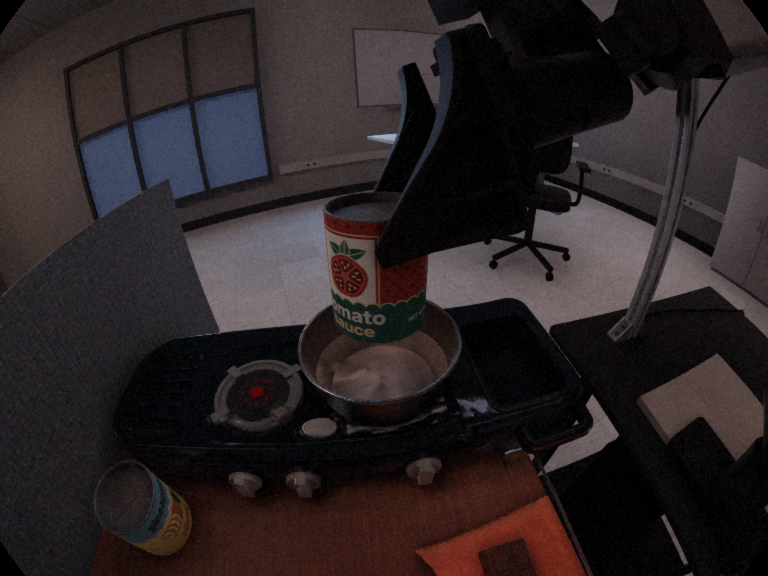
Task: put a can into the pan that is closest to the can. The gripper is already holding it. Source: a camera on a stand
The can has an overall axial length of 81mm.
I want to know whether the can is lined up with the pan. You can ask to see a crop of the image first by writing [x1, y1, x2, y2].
[170, 150, 530, 510]
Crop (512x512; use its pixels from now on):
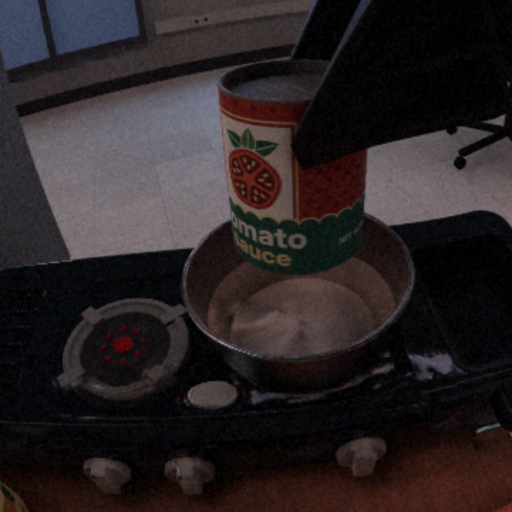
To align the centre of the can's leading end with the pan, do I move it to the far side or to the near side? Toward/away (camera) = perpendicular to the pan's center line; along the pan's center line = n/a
near side
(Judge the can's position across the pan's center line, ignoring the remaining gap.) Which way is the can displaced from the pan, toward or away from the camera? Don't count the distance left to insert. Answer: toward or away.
away
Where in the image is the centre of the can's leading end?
(297, 234)
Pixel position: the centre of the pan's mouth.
(296, 266)
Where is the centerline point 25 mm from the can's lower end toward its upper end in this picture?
(296, 191)
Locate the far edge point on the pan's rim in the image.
(291, 204)
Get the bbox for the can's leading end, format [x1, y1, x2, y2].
[233, 201, 361, 276]
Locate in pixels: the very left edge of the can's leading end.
(233, 237)
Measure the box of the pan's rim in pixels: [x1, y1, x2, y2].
[186, 204, 409, 355]
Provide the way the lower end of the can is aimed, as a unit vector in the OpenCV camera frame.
[0.01, 0.86, 0.51]
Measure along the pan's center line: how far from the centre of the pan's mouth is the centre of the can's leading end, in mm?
12.3 mm
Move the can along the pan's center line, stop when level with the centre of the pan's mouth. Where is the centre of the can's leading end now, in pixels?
(299, 253)
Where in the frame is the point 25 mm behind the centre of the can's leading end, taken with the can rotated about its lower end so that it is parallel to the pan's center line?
(294, 192)
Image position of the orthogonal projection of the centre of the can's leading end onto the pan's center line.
(294, 247)
